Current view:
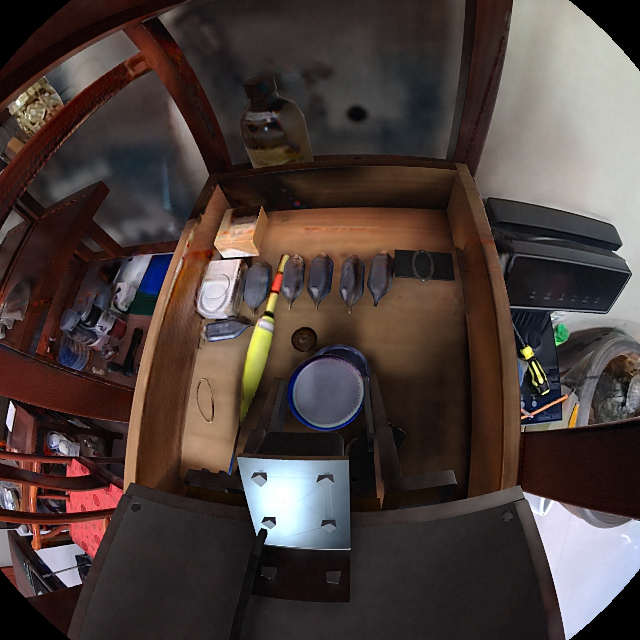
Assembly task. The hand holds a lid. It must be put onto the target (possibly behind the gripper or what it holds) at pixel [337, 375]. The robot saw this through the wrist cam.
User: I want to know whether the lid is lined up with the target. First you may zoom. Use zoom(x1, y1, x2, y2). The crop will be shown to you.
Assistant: zoom(200, 320, 410, 530)
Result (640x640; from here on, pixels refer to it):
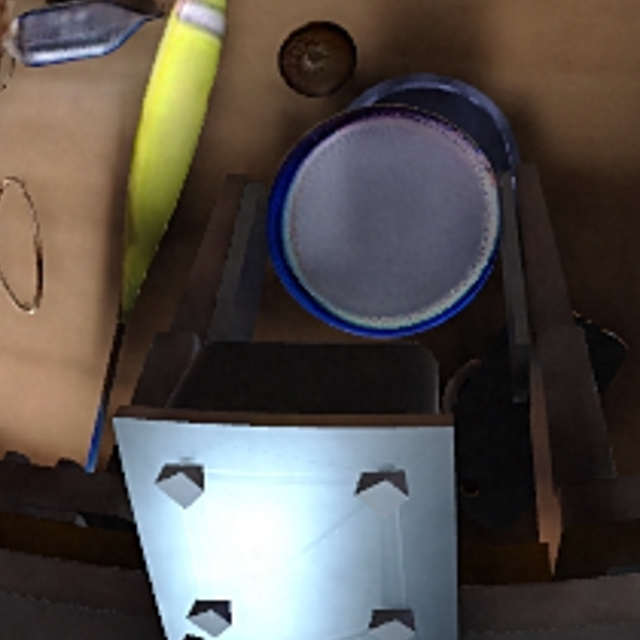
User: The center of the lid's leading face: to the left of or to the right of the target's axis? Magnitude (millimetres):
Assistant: 5.5 mm left
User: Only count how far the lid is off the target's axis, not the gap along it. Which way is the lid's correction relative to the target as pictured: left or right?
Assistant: Right
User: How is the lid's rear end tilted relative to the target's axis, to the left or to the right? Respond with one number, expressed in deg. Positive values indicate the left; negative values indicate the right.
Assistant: -2.1
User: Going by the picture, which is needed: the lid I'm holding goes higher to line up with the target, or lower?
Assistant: higher
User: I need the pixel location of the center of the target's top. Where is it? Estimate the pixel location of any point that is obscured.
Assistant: [419, 168]
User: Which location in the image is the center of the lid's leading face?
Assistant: [384, 221]
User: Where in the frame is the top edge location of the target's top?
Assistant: [418, 73]
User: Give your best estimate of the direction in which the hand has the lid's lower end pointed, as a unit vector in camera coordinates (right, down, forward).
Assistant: [0.11, 0.46, 0.88]
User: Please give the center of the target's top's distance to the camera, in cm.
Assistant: 19.1 cm
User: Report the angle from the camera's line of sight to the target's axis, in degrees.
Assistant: 12.3
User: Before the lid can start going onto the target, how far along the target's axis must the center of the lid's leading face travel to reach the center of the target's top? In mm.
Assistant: Hard to tell when looking along the axis: roughly 10 to 30 mm. A look from the side would settle it.
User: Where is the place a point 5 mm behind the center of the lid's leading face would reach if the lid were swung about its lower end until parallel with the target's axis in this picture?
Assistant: [381, 218]
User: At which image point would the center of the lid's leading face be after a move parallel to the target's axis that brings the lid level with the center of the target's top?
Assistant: [395, 233]
